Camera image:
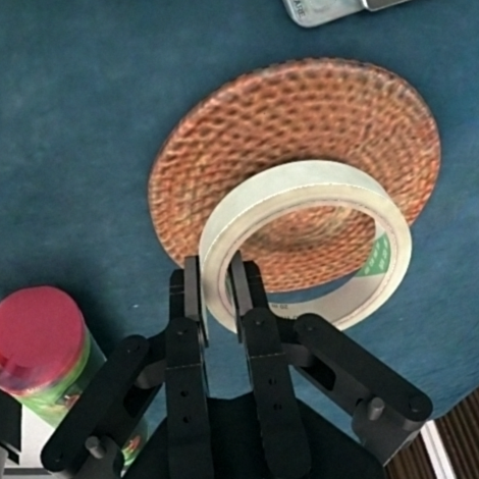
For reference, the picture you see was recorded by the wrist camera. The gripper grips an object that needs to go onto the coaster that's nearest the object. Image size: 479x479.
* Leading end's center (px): (301,249)
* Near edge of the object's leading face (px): (266,167)
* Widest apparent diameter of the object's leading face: 201 px
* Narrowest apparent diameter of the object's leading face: 148 px
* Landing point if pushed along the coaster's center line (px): (287,212)
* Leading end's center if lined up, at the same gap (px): (322,239)
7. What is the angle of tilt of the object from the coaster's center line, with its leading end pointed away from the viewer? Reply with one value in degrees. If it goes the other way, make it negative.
10
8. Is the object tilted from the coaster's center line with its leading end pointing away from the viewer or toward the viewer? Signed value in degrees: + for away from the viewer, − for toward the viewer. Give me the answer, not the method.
10
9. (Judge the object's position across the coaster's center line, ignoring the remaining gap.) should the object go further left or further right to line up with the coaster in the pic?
further right
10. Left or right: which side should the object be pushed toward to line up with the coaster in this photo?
right
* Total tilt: 10 degrees
